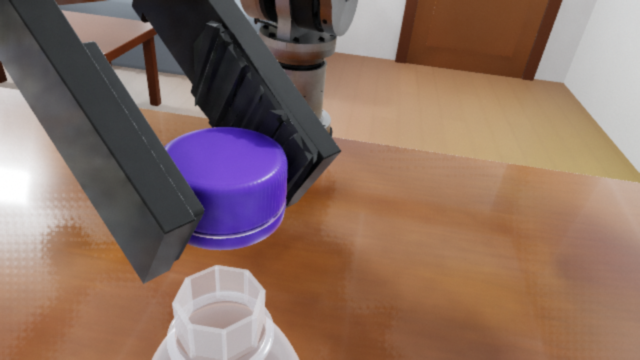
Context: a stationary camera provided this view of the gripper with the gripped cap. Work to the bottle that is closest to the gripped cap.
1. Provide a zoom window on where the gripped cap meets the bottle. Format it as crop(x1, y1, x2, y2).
crop(100, 110, 350, 360)
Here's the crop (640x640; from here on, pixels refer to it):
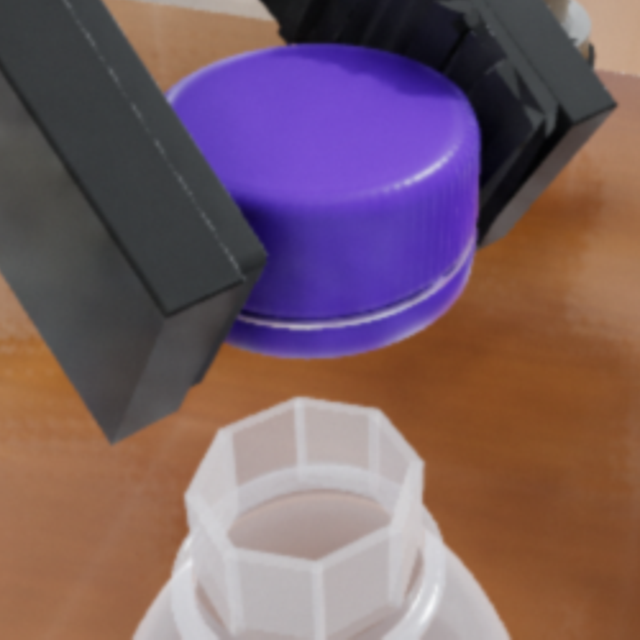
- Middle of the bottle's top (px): [307, 476]
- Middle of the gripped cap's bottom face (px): [322, 255]
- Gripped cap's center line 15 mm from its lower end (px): [315, 125]
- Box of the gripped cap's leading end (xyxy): [162, 171, 473, 359]
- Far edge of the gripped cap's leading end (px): [317, 171]
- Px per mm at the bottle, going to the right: 9.6
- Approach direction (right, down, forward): [-0.09, 0.83, 0.55]

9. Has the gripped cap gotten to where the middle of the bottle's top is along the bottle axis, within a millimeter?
No
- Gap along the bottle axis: 25.9 mm
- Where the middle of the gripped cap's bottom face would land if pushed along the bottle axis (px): [328, 440]

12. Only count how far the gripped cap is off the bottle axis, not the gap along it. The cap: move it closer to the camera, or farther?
Closer

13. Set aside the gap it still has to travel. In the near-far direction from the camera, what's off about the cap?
It's too far from the camera.
